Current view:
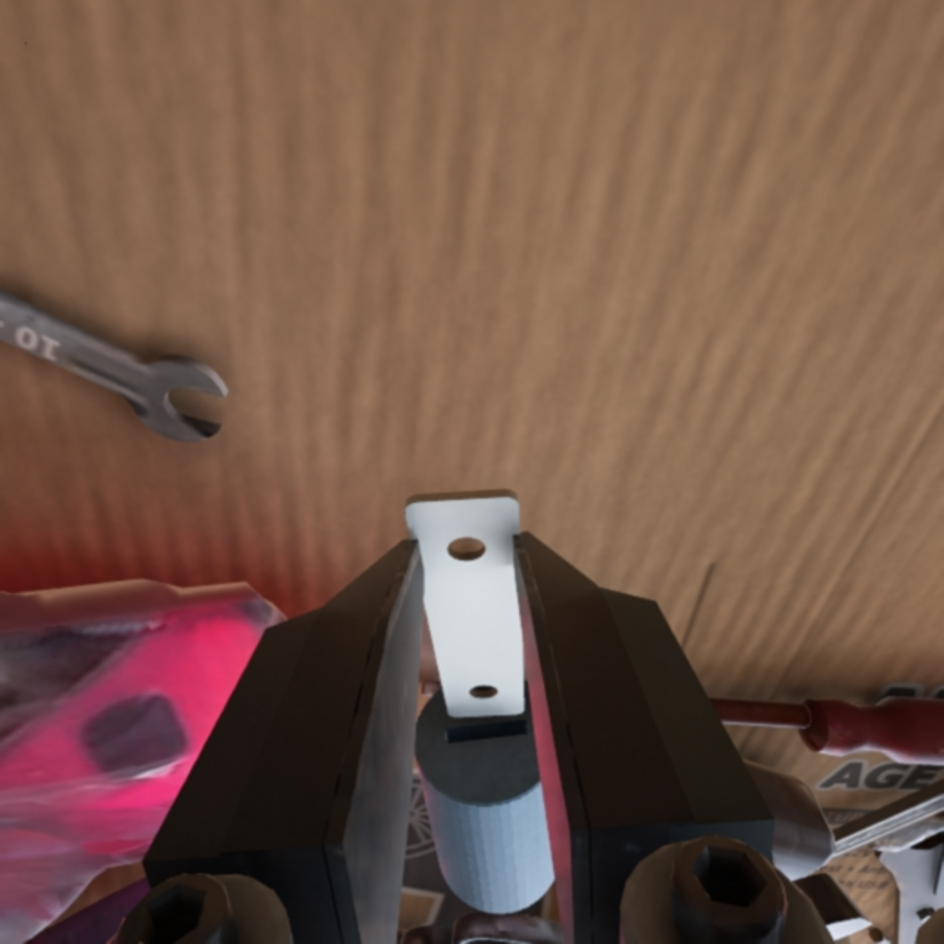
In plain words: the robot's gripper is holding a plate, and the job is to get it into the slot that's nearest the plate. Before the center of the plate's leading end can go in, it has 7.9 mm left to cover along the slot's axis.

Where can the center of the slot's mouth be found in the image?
(486, 731)
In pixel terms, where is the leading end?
(486, 712)
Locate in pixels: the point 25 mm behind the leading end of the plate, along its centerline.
(479, 652)
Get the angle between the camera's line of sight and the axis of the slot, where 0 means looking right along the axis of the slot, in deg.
34°
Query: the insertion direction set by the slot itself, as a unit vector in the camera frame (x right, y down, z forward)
[0.08, 0.82, 0.57]
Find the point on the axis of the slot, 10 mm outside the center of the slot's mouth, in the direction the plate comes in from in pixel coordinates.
(483, 703)
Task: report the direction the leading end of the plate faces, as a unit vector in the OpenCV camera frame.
[0.07, 0.70, 0.71]
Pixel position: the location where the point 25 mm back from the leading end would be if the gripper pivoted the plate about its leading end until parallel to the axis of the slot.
(477, 632)
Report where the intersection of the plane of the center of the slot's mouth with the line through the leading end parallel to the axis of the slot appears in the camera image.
(488, 734)
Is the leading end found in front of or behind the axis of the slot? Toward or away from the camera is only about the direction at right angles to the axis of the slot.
In front
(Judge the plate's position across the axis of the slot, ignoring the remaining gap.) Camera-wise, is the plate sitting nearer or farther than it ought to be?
nearer
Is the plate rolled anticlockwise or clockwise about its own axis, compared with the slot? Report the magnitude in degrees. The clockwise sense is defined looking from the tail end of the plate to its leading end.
Clockwise, 4°
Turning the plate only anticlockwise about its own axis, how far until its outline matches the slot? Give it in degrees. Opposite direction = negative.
4
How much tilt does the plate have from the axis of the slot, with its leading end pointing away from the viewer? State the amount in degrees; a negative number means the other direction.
11
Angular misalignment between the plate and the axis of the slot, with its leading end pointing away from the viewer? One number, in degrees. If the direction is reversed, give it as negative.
11
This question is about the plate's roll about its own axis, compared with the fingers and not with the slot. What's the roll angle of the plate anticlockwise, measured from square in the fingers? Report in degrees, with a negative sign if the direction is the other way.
-1
